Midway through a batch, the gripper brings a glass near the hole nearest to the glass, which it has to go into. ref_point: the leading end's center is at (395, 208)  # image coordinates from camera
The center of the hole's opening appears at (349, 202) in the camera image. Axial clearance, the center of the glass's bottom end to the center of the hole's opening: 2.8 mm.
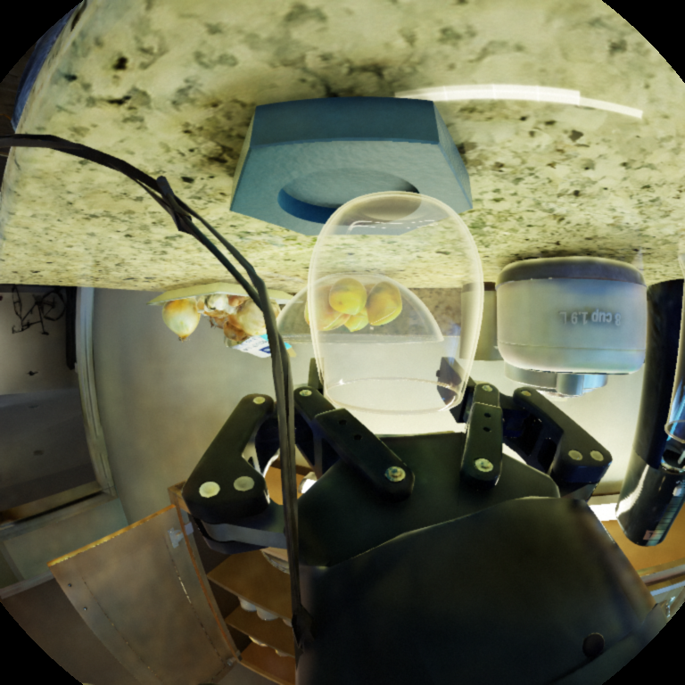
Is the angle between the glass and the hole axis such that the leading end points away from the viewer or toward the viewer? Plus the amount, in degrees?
toward, 1.7°
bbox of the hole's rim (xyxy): [277, 167, 421, 225]
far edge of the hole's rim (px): (354, 225)
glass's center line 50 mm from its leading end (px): (395, 309)
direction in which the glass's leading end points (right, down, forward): [0.01, -1.00, -0.09]
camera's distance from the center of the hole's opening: 15.1 cm
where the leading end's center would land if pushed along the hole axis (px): (394, 203)
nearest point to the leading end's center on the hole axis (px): (349, 207)
